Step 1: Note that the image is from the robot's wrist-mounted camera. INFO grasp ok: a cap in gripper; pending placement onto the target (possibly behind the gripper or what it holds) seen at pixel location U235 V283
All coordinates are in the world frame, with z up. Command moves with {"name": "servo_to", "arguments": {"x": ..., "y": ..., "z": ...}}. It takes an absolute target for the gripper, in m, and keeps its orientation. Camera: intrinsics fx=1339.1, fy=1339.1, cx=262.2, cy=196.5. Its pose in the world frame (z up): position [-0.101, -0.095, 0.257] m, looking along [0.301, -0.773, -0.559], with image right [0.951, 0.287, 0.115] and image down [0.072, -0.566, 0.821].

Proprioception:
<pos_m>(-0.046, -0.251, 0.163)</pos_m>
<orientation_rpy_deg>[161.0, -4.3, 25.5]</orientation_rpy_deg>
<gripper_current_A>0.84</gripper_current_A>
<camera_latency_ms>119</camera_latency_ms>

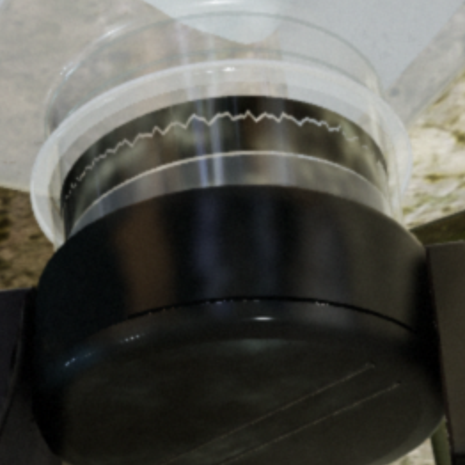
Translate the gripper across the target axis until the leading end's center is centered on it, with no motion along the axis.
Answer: {"name": "servo_to", "arguments": {"x": -0.046, "y": -0.251, "z": 0.163}}

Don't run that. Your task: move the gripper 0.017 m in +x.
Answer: {"name": "servo_to", "arguments": {"x": -0.029, "y": -0.251, "z": 0.163}}

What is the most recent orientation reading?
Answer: [161.0, -4.3, 25.5]
